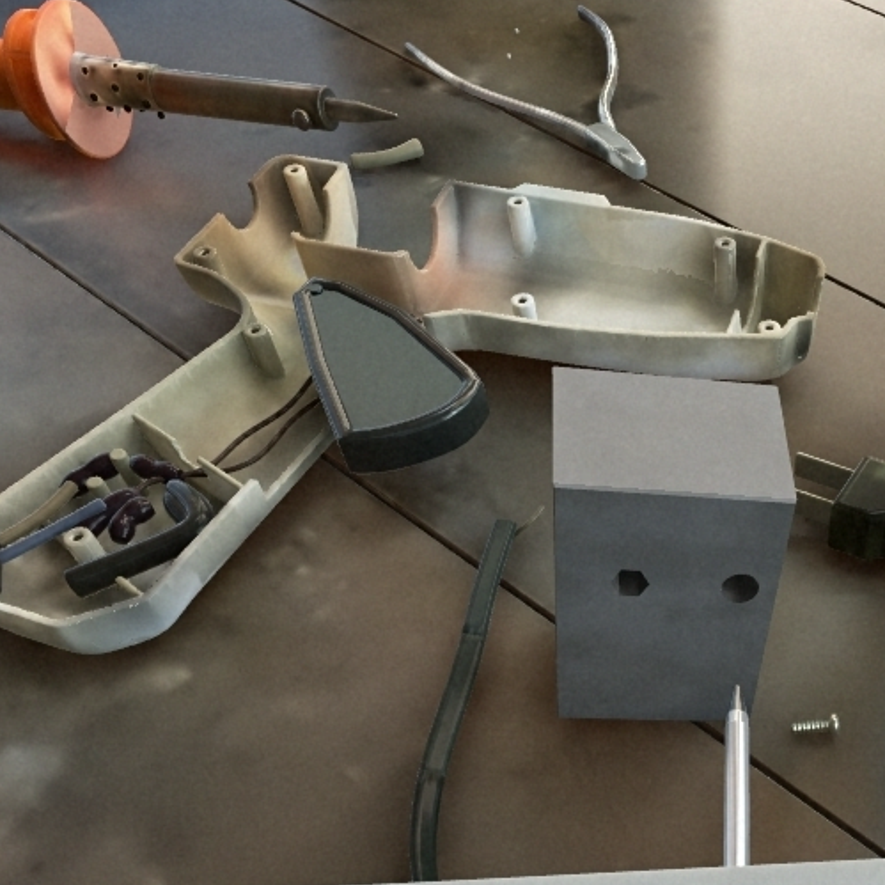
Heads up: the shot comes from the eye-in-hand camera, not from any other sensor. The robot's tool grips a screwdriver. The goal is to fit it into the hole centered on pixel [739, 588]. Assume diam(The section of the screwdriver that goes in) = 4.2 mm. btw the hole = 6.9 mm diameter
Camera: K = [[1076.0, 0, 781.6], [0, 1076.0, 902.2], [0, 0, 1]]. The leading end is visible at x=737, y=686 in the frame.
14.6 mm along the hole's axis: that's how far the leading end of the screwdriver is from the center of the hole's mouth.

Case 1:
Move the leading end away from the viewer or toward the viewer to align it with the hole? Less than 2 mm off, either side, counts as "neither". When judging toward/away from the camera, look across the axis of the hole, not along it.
toward
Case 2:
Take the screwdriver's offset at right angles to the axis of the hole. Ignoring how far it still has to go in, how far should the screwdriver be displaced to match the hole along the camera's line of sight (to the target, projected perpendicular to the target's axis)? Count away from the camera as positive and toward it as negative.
-9.5 mm
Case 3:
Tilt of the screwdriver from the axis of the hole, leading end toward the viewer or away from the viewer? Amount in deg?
toward, 1°
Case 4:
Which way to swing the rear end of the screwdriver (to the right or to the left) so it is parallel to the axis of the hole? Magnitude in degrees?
right, 5°
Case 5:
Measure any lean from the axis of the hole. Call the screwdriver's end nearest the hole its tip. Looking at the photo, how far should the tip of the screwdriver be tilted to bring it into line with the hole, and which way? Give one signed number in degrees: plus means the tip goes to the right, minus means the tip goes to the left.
-5°
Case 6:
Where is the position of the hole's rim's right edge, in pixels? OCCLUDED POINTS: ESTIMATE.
x=759, y=586
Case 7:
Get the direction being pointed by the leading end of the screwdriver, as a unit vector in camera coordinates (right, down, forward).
[-0.02, -0.87, 0.49]
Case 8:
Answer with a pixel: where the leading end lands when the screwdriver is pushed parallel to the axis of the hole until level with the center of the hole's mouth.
x=730, y=627
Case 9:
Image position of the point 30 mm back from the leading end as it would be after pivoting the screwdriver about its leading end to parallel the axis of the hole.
x=752, y=822
